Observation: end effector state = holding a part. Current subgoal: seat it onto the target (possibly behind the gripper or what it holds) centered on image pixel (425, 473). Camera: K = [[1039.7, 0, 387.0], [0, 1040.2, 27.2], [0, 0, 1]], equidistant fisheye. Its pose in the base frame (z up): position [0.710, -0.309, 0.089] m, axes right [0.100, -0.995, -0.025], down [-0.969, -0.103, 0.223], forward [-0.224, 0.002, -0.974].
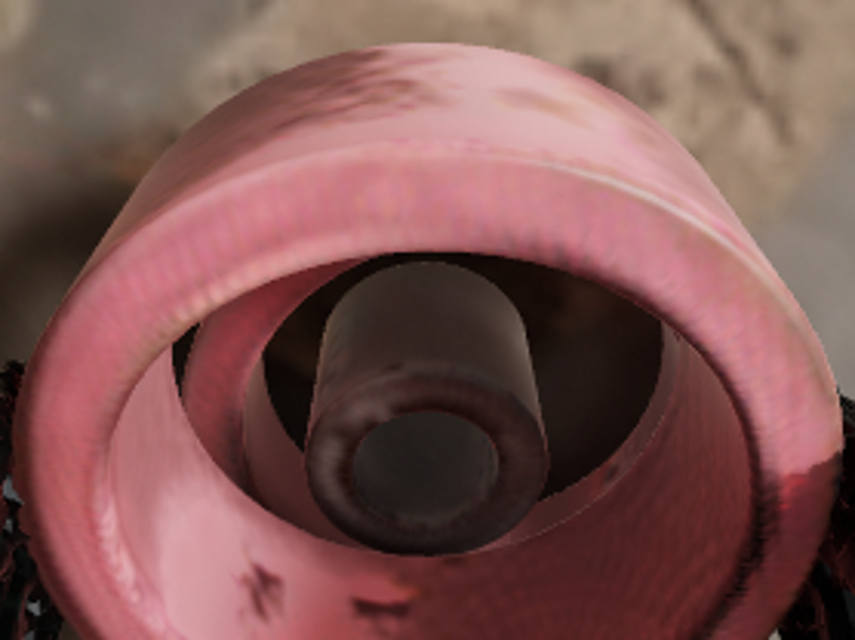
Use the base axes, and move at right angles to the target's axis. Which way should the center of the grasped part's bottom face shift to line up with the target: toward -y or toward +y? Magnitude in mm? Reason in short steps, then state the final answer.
Move to the right ≈ -0.1 mm, along [0.13, -0.99, 0.00]
Move further from the camera ≈ 16.5 mm, along [-0.99, -0.13, 0.00]
y: -0.1 × -0.99 + 16.5 × -0.13 = -2.0 mm
So: -y, 2.0 mm

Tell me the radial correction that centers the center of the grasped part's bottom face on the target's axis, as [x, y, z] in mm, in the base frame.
[-16.4, -2.0, 0.0]

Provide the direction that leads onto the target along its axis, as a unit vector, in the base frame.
[0.00, 0.00, -1.00]

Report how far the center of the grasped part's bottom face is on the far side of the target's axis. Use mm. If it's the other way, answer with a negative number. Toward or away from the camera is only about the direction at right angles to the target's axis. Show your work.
Leading end at (425, 365), target at (425, 473)
Gap along the axis ≈ 2.6 mm
Pushed straight on, it lands at (425, 352)
Its miss has a component of 120.9 px nearer to the camera
Scale that way ≈ 7.33 px/mm
Offset = 120.9 / 7.33 = 16.5 mm
So: -16.5
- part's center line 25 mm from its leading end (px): (427, 516)
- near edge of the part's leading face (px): (420, 39)
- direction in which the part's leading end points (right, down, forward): [0.03, -0.23, 0.97]
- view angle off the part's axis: 32 deg
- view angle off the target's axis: 37 deg
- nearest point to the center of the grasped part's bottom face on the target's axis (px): (426, 487)
